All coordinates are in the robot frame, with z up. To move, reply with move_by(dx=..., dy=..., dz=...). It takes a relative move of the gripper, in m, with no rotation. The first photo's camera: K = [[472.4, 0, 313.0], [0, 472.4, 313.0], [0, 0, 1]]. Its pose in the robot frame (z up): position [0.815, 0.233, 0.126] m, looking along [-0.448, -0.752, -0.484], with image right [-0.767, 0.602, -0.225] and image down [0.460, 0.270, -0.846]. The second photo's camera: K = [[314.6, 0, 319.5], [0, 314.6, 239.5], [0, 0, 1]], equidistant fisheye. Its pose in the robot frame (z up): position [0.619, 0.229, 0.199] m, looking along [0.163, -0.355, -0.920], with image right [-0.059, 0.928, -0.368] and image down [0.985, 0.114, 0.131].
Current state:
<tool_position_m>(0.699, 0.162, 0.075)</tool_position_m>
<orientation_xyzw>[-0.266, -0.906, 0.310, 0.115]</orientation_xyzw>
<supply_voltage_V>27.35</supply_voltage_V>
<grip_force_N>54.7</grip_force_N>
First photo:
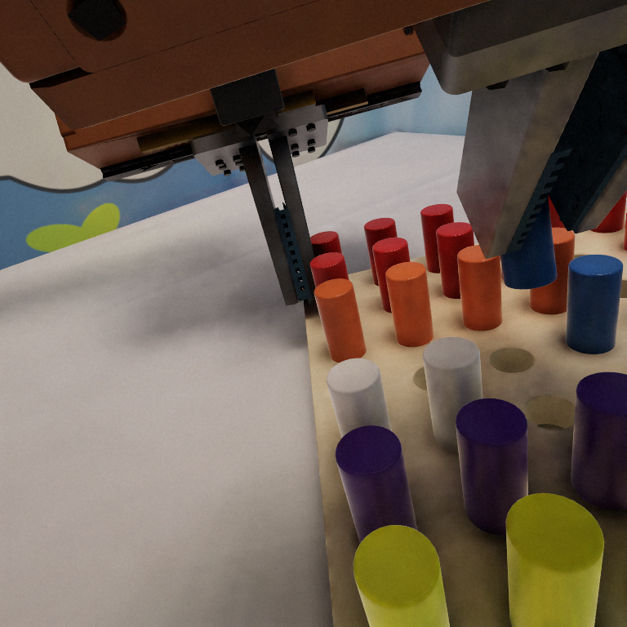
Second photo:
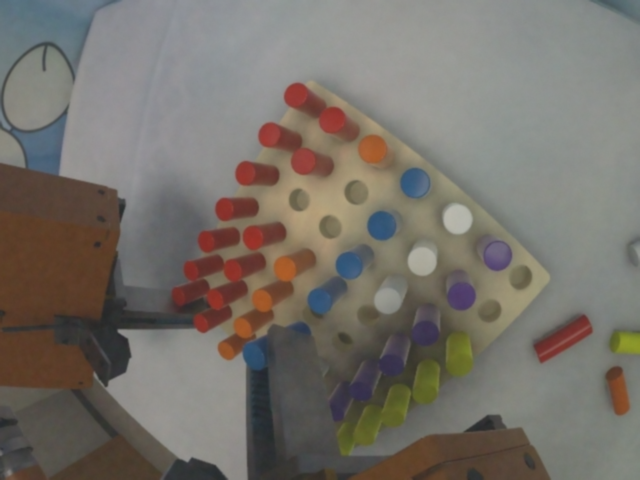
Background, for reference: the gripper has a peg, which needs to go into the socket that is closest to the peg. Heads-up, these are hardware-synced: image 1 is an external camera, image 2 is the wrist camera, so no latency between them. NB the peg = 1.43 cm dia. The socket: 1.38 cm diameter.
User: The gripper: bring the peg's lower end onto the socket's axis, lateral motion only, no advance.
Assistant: move_by(dx=0.002, dy=-0.006, dz=0.000)

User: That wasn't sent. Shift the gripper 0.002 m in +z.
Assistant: move_by(dx=0.000, dy=0.000, dz=0.002)

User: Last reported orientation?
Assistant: [-0.266, -0.906, 0.310, 0.115]
